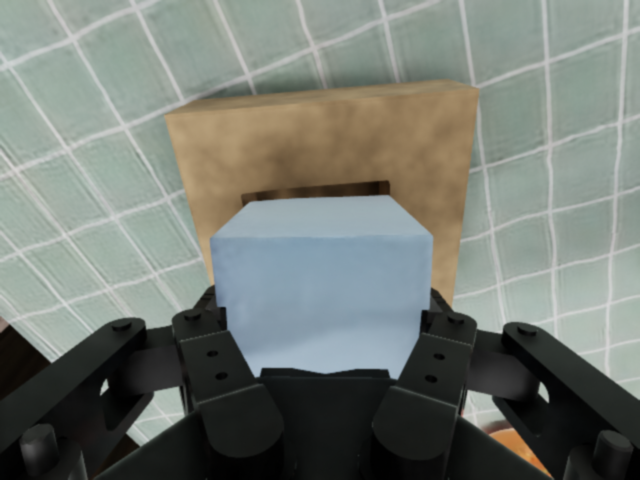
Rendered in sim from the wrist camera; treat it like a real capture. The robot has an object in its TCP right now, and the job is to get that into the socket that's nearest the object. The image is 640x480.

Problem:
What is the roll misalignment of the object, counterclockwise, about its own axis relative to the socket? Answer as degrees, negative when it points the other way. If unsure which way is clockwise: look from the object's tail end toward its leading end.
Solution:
-3
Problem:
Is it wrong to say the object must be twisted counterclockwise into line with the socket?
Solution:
No
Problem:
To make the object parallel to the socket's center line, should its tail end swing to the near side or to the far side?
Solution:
Far side
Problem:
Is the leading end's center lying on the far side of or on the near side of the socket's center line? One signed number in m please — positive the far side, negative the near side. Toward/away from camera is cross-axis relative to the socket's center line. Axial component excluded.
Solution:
+0.0003
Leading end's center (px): [321, 266]
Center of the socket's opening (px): [320, 252]
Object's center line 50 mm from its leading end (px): [322, 310]
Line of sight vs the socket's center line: 31°
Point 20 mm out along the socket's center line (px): [321, 273]
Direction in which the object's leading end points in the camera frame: [0.00, -0.27, 0.96]
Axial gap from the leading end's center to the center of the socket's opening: 0.0132 m
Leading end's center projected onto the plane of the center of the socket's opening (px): [320, 253]
